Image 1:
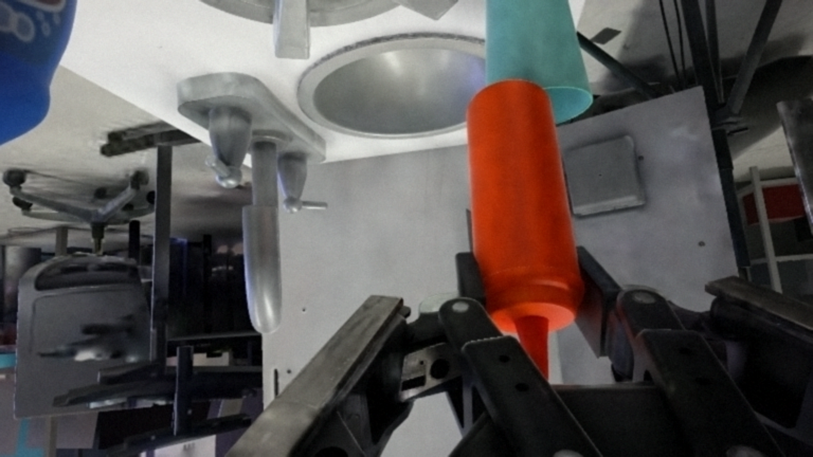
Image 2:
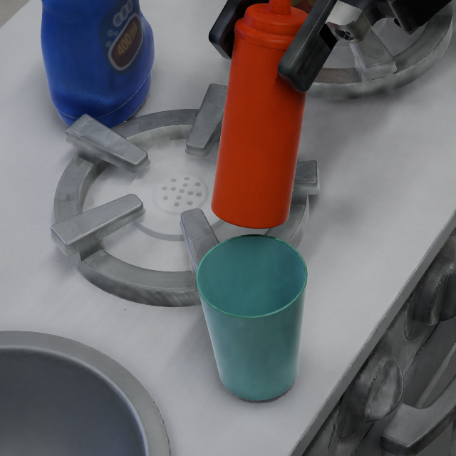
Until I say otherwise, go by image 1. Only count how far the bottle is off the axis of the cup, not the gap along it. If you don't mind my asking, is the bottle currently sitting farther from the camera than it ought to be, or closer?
closer
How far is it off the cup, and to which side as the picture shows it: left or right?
12.8 mm to the left
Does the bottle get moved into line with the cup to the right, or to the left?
right
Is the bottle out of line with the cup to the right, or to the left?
left
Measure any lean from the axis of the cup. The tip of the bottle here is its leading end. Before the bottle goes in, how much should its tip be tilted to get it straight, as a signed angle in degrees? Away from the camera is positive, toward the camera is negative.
-24°
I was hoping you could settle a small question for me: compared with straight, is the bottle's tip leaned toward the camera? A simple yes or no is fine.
No
